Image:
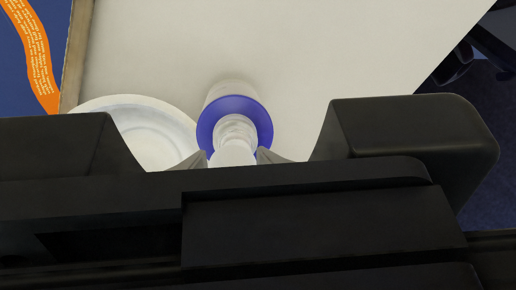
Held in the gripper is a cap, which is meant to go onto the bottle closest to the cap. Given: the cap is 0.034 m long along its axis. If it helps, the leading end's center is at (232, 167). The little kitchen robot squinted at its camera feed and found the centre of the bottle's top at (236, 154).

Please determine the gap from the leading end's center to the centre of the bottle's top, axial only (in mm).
27.7 mm
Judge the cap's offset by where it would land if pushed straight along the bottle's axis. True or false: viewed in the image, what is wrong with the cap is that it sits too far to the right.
False
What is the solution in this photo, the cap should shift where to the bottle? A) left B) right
B
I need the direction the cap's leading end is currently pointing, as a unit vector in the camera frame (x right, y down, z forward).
[-0.07, -0.24, 0.97]
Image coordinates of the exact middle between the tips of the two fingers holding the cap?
(230, 155)
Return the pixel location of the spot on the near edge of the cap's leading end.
(231, 143)
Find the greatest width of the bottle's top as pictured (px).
33 px
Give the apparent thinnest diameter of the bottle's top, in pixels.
31 px
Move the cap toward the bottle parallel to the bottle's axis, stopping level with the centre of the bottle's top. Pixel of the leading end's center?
(232, 151)
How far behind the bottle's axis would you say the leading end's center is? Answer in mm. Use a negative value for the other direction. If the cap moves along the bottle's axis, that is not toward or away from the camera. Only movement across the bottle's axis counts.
-2.0
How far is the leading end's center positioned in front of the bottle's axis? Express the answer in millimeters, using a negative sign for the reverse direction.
2.0
